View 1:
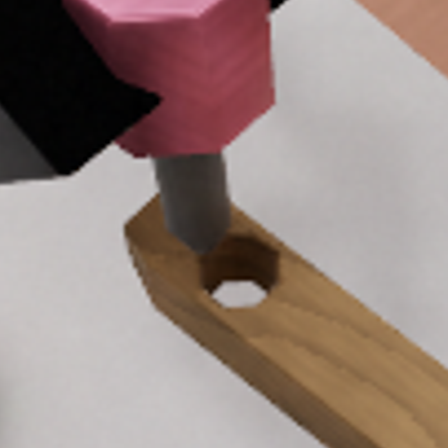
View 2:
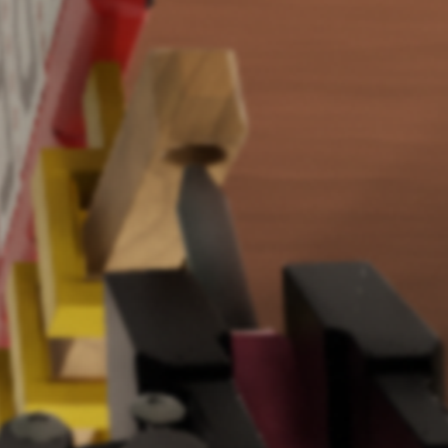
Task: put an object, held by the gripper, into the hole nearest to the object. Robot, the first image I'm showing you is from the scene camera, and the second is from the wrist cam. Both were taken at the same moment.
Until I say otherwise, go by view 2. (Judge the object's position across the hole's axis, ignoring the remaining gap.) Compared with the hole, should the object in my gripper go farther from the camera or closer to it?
It should go farther from the camera.

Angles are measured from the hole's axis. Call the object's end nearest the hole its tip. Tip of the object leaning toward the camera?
No

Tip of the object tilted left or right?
Left
